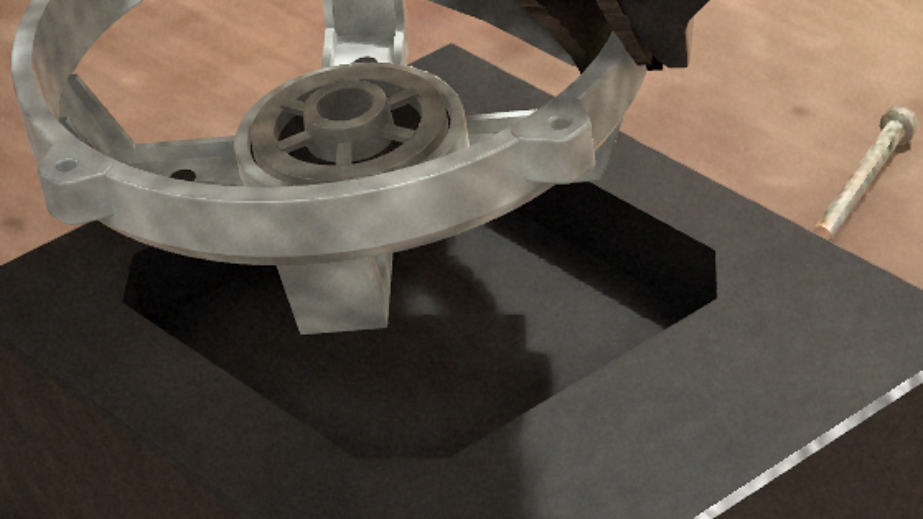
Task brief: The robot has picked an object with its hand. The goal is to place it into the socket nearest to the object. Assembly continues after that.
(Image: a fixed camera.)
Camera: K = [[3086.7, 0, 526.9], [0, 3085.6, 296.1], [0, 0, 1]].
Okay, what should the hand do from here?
Tilt the object's upper end 5° to the right and 3° further from the camera, pivoting on its bottom. Shift the object 8.1 mm to the right and 10.4 mm nearer to the camera. Then slide it straight in.
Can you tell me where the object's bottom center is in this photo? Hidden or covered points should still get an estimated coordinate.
(358, 177)
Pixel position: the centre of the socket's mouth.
(420, 276)
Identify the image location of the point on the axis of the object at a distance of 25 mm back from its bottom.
(331, 32)
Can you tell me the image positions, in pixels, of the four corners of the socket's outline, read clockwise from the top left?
(86, 278), (438, 100), (758, 273), (399, 487)
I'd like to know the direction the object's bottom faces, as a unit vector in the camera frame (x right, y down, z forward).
[0.11, 0.78, 0.62]
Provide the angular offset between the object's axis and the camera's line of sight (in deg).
55°
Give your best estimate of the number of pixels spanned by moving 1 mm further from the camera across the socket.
4.0
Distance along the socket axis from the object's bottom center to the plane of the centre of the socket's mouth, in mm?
10.8 mm
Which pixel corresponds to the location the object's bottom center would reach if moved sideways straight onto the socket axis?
(417, 213)
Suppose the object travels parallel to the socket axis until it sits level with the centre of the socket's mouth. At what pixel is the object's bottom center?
(362, 239)
